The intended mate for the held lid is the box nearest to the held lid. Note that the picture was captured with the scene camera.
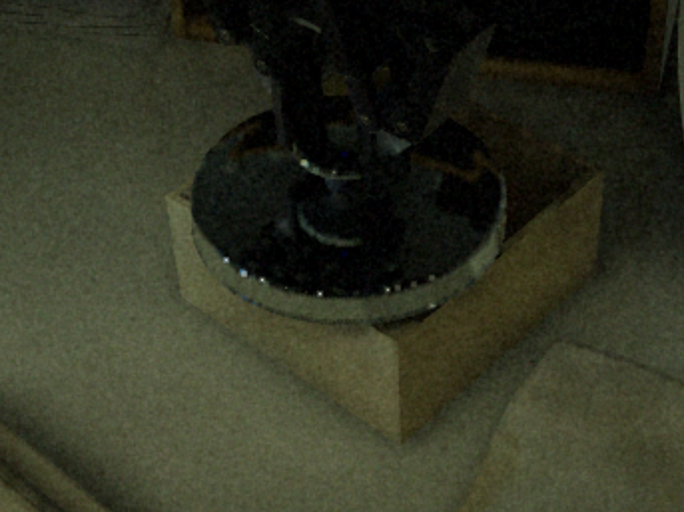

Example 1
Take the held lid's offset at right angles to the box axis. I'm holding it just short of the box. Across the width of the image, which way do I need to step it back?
To the right.
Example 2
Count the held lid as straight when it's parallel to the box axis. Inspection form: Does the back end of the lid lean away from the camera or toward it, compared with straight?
The back end leans 3° away from the camera.
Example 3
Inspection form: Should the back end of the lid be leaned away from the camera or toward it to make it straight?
The back end should be leaned 3° toward the camera.
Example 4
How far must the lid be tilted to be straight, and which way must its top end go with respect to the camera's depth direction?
3 degrees, top end toward the camera
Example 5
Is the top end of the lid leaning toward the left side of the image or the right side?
Right side
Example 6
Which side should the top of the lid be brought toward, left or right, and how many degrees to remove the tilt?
Left, 2°
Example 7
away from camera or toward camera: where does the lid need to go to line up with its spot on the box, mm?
away from camera, 25.0 mm
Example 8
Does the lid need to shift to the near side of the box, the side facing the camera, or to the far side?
far
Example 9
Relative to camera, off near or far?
Near
